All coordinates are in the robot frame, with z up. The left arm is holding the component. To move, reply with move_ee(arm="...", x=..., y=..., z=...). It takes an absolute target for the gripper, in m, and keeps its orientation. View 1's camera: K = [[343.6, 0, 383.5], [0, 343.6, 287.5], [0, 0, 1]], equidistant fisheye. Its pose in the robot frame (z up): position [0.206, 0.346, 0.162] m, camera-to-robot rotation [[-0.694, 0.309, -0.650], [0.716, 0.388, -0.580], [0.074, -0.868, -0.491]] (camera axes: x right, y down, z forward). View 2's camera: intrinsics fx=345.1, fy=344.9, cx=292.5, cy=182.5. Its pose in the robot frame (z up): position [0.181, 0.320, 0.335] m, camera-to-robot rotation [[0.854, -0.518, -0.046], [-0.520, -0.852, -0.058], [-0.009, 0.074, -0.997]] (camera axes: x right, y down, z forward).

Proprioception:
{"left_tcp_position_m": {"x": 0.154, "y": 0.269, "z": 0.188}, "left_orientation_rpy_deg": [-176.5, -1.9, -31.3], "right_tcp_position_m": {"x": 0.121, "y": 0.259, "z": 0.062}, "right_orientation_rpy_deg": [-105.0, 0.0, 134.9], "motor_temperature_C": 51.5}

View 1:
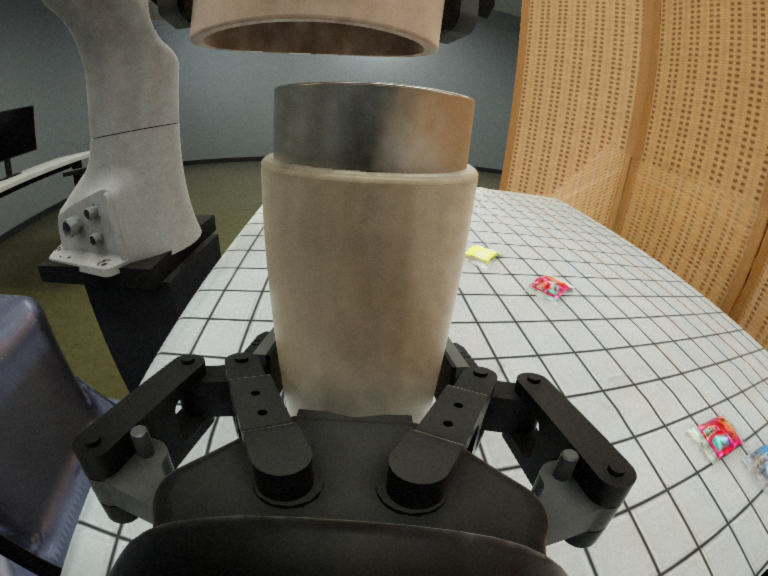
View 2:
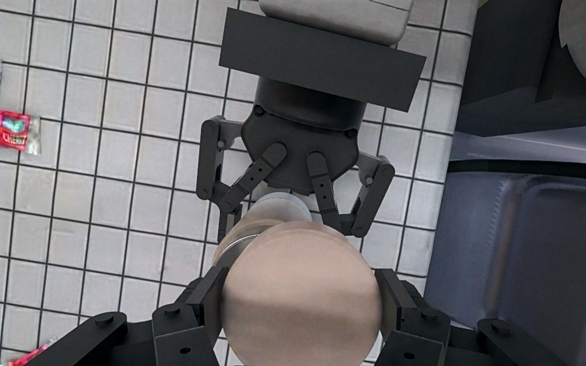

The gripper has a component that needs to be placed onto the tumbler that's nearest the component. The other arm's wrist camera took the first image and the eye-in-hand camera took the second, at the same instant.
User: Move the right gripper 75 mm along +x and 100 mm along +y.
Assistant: move_ee(arm="right", x=0.196, y=0.359, z=0.062)
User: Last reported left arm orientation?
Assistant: [-176.5, -1.9, -31.3]
